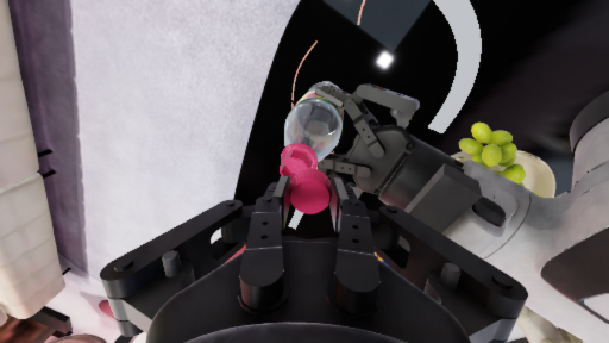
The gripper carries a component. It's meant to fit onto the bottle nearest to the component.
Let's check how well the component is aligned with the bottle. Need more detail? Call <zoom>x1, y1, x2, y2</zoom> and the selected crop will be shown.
<zoom>230, 110, 350, 230</zoom>
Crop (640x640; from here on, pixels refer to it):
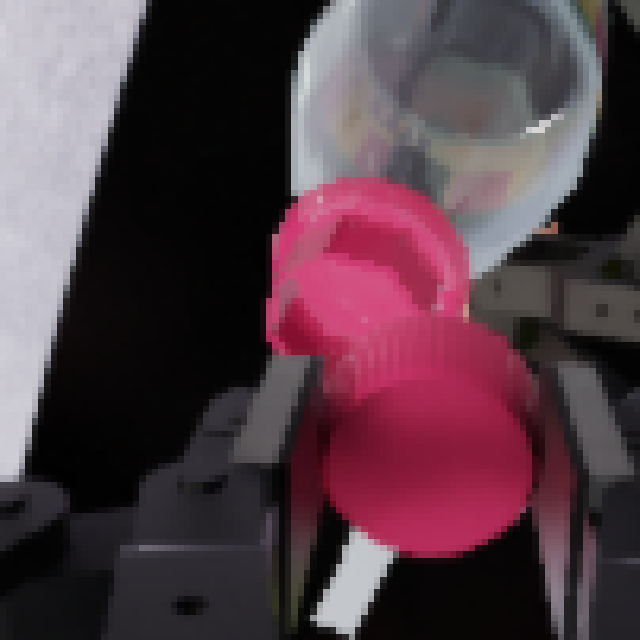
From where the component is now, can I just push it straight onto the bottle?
No. Tilt the component's back end 6 deg to the left and 8 deg away from the viewer, pivoting on its leading end. Shift the component 16 mm to the left and 4 mm toward the viewer. Then guide it straight on.
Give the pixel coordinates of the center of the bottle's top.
[345, 327]
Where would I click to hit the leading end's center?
[431, 409]
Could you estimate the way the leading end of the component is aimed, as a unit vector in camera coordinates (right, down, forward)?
[0.04, -0.43, 0.90]
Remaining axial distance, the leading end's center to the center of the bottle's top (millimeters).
7 mm
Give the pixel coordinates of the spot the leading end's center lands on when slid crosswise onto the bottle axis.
[335, 351]
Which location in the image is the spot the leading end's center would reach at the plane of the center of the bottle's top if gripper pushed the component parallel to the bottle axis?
[438, 384]
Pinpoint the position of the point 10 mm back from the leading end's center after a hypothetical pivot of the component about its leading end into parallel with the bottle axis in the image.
[419, 452]
